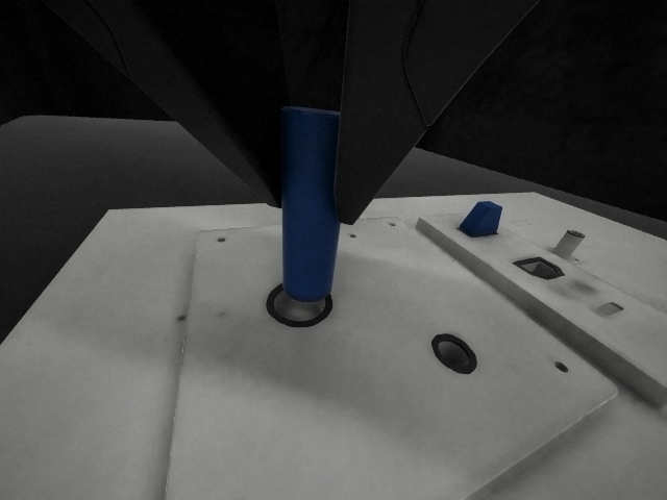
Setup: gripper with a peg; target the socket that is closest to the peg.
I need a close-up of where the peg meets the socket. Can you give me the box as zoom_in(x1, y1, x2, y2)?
zoom_in(170, 80, 460, 370)
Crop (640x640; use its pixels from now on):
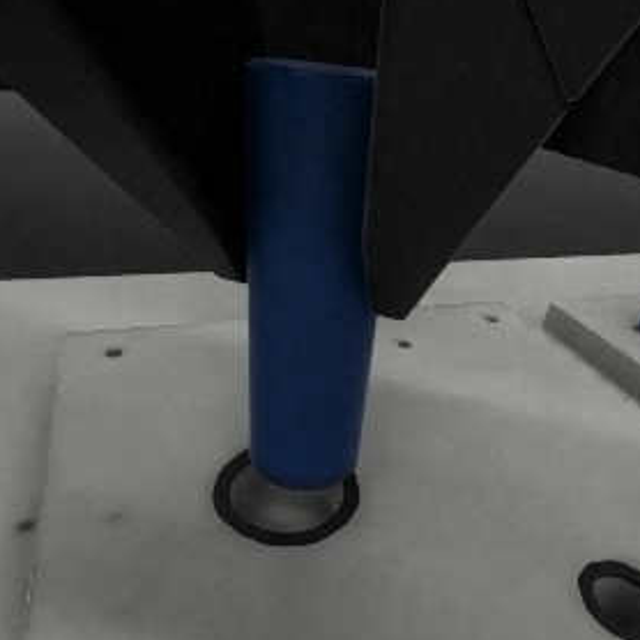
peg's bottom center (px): (304, 454)
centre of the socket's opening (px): (287, 488)
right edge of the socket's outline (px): (344, 490)
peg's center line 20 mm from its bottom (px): (312, 335)
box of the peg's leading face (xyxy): [249, 421, 358, 493]
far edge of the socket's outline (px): (291, 450)
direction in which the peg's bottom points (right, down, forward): [-0.11, 0.84, 0.53]
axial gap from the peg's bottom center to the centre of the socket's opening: 0.0060 m
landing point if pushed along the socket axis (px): (302, 483)
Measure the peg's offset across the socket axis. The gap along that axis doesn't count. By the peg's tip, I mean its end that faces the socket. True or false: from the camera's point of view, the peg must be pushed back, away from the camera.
False
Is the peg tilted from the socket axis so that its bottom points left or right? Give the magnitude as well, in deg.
0°
